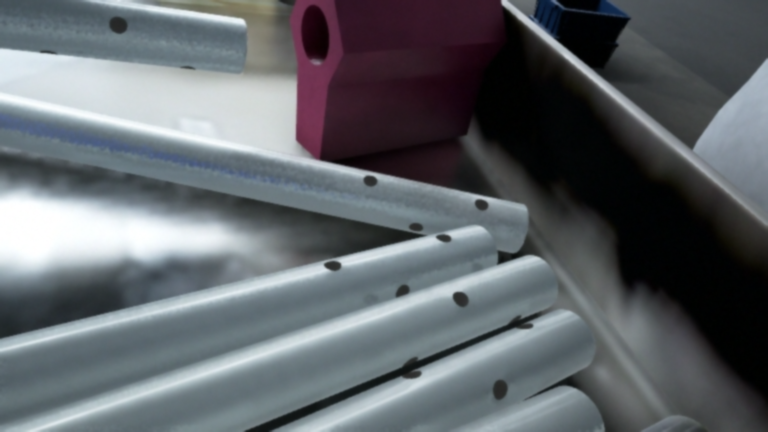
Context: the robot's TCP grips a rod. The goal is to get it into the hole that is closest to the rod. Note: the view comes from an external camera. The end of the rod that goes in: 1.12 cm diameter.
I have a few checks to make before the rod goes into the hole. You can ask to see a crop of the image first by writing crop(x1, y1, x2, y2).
crop(40, 0, 420, 380)
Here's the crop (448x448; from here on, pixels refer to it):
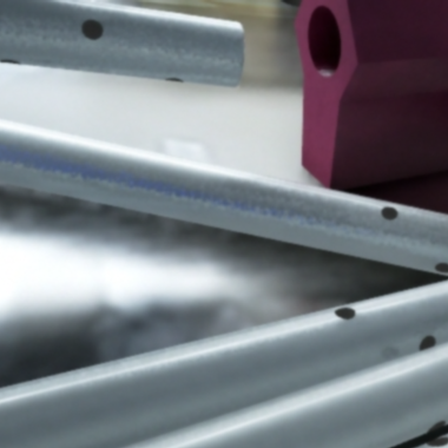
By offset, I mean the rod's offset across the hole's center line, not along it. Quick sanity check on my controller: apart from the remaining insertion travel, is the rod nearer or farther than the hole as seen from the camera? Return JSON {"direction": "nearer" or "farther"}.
{"direction": "nearer"}
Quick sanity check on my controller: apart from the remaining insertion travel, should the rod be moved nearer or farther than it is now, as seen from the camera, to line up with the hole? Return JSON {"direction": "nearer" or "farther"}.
{"direction": "farther"}
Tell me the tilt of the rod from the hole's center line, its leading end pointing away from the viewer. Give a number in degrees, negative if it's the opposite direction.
-12
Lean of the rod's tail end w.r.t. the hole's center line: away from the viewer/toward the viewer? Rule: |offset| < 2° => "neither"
Away
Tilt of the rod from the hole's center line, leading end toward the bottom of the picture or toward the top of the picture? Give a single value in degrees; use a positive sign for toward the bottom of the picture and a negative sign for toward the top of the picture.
+11
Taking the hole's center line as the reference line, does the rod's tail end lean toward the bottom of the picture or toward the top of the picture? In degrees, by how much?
Up, 11°
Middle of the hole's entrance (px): (323, 41)
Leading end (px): (239, 55)
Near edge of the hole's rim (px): (340, 40)
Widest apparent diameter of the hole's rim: 71 px
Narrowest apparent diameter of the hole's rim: 32 px
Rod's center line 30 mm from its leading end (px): (48, 31)
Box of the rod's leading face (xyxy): [234, 22, 245, 87]
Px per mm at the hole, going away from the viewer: 2.5
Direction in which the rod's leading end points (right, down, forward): [0.92, 0.01, 0.40]
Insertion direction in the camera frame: [0.82, -0.21, 0.53]
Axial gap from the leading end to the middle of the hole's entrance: 18.1 mm
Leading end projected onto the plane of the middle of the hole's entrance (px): (329, 49)
